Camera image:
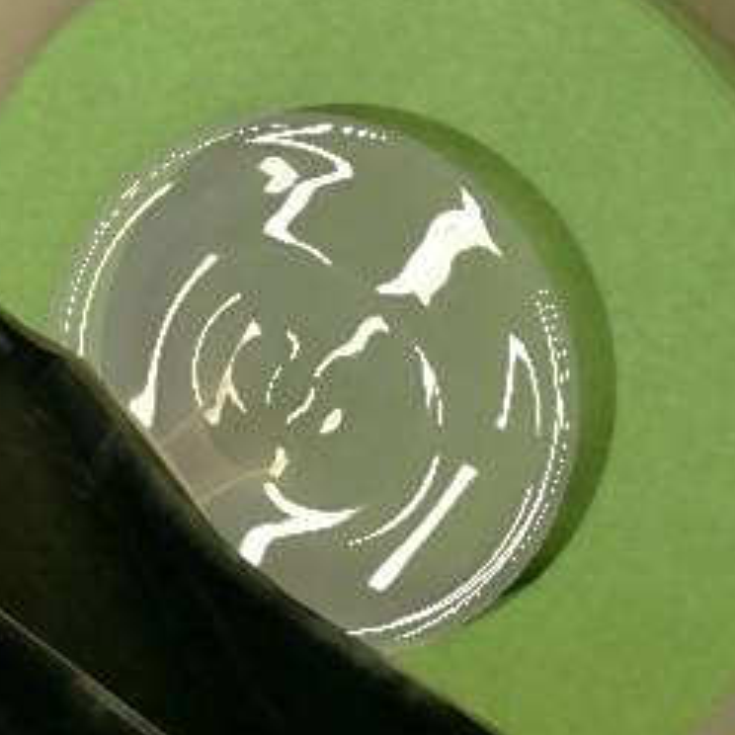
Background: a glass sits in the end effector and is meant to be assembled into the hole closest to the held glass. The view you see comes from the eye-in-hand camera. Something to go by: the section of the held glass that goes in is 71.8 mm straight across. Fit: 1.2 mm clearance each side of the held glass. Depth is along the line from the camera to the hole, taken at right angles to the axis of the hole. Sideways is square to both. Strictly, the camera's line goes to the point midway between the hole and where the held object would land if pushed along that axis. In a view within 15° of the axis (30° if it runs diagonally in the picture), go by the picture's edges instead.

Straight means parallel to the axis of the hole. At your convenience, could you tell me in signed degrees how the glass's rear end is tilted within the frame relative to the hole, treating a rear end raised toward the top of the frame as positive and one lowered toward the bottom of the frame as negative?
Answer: -5°
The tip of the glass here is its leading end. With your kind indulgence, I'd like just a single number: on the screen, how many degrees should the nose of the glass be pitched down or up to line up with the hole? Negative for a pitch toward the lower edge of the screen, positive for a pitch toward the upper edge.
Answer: -5°
